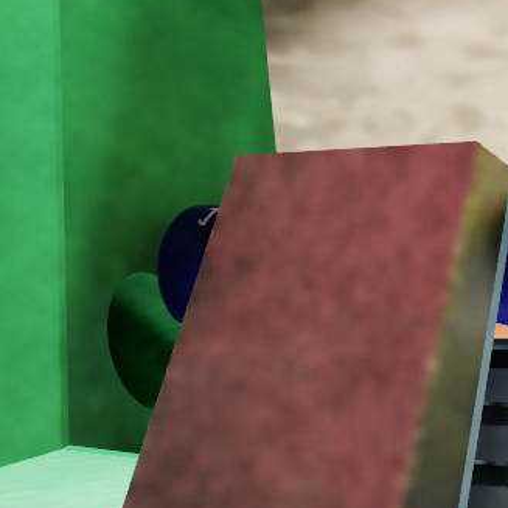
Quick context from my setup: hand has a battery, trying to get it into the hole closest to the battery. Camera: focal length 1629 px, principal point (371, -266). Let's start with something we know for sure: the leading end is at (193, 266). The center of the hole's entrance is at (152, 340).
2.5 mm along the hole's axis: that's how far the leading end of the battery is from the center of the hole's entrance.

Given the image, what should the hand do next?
Swing the battery's rear end 14° up in the image and 7° away from the camera, pivoting on its leading end. Shift the battery 4.7 mm down in the image and 4.9 mm toward the camera. Then guide it straight in.
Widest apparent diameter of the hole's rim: 139 px
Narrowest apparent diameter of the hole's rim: 84 px
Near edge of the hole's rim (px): (110, 355)
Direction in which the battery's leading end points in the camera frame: [-0.80, 0.18, 0.56]
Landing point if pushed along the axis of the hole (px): (171, 273)
